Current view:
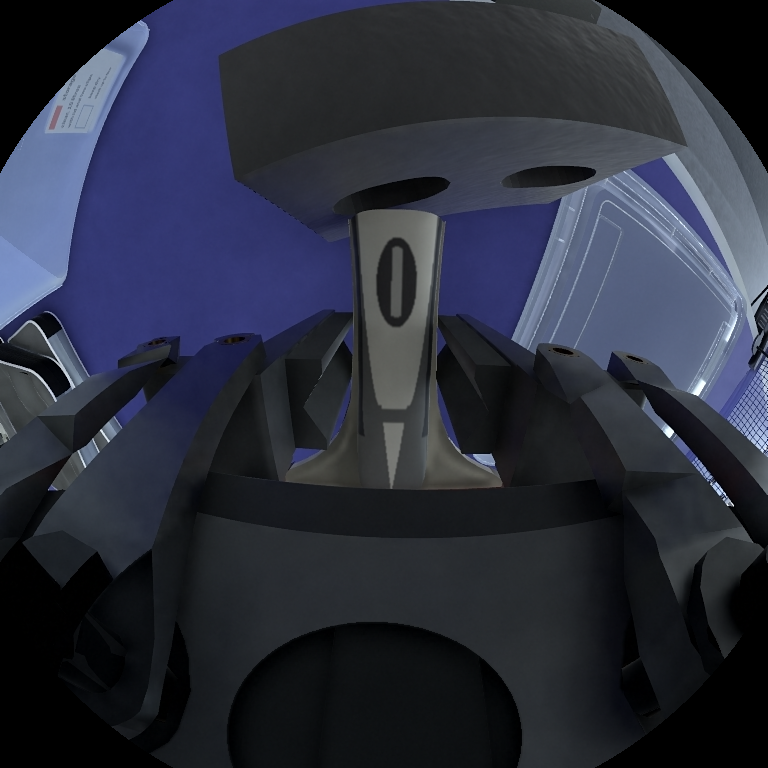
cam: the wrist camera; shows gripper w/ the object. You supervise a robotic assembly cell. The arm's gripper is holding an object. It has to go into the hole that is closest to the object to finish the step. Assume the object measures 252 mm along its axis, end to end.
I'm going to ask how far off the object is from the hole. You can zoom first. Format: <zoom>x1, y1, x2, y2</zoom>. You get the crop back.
<zoom>140, 80, 560, 500</zoom>
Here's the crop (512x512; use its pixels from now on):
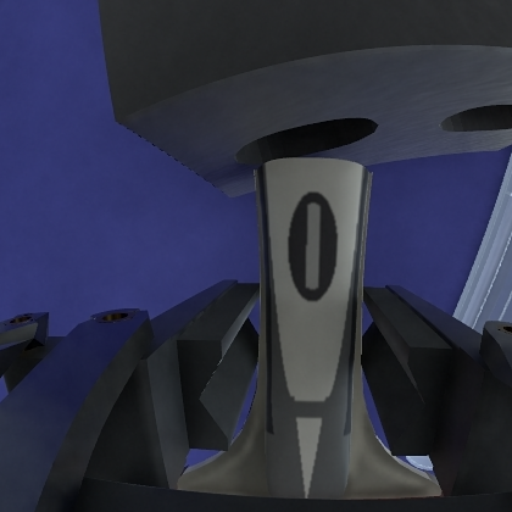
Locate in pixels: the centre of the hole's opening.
(306, 141)
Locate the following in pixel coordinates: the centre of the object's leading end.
(313, 172)
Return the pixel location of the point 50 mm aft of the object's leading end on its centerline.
(310, 336)
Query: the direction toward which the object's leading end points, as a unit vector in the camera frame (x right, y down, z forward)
[0.02, -0.99, -0.15]
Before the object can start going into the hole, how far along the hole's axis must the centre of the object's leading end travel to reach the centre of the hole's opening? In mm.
6.1 mm
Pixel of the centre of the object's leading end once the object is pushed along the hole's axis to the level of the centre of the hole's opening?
(308, 153)
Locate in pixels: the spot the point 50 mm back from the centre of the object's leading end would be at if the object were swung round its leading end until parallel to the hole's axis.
(351, 328)
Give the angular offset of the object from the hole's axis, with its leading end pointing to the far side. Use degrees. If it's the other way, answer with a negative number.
+11
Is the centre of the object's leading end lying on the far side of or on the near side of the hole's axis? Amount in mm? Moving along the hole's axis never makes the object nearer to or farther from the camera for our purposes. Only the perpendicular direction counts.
Far side, 13.3 mm
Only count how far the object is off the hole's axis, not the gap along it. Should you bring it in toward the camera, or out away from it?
In toward the camera
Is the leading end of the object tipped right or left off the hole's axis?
Right
